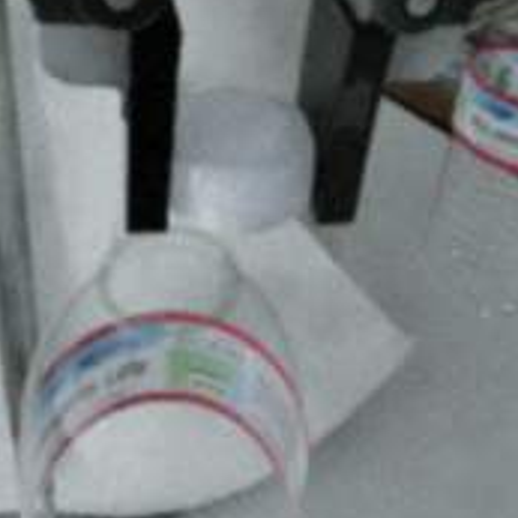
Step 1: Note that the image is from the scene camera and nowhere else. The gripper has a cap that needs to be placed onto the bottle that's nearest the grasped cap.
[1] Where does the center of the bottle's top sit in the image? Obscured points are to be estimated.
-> [171, 233]

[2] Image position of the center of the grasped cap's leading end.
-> [233, 179]

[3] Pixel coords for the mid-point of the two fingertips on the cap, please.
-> [231, 186]

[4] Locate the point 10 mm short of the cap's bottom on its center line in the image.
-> [237, 134]

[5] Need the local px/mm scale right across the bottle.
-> 5.4

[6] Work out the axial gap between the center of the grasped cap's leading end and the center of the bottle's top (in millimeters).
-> 11.8 mm

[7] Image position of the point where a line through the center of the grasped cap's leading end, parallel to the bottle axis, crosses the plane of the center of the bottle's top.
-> [228, 229]

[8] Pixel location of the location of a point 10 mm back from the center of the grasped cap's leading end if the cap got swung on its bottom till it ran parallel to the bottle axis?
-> [237, 133]

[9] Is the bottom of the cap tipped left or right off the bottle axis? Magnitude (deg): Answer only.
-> 0 deg

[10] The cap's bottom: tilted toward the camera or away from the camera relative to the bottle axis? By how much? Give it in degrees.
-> away, 1 deg

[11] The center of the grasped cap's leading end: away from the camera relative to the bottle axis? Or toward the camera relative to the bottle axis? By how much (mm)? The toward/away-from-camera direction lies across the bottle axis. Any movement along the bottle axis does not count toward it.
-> away, 1.9 mm

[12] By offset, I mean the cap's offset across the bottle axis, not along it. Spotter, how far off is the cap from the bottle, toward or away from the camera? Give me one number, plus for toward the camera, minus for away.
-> -1.9 mm

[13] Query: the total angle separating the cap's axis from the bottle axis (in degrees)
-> 1 deg
